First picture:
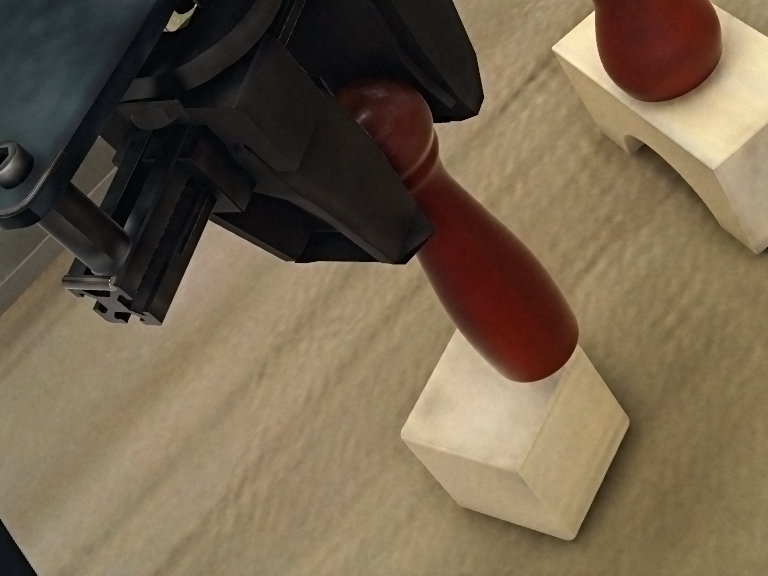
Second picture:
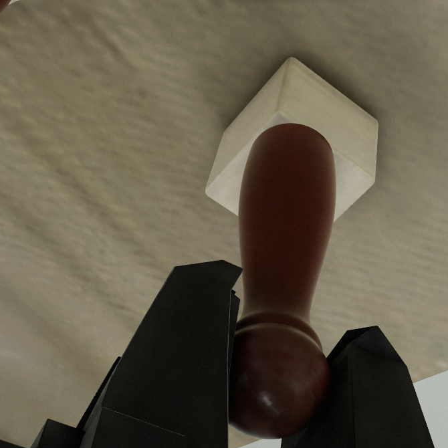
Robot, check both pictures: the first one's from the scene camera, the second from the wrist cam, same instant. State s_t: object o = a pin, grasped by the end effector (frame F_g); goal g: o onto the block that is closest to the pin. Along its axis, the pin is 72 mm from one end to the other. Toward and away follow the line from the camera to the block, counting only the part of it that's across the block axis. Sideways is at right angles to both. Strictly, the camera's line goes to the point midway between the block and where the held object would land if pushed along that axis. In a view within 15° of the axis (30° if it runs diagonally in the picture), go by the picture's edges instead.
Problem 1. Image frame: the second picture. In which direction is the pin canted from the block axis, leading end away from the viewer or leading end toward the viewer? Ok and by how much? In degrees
1° away
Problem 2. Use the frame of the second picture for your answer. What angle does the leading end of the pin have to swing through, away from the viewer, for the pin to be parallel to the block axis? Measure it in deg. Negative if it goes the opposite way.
-1
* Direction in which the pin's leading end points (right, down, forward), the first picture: [0.47, 0.54, 0.70]
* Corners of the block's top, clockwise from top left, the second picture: (277, 111), (377, 183), (298, 258), (202, 195)
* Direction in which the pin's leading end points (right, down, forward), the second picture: [0.03, -0.61, 0.79]
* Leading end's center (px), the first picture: (535, 342)
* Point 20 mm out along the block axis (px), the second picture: (280, 243)
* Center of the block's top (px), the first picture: (486, 389)
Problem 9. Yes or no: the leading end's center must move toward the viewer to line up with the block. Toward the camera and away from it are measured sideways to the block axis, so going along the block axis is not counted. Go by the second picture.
No
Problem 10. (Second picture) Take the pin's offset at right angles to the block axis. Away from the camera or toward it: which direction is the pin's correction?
Away from the camera.
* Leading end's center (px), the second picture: (291, 158)
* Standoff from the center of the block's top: 0.0091 m
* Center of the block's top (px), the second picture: (288, 189)
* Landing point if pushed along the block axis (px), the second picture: (295, 136)
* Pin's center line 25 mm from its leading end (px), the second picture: (284, 229)
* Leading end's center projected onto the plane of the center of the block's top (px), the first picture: (554, 368)
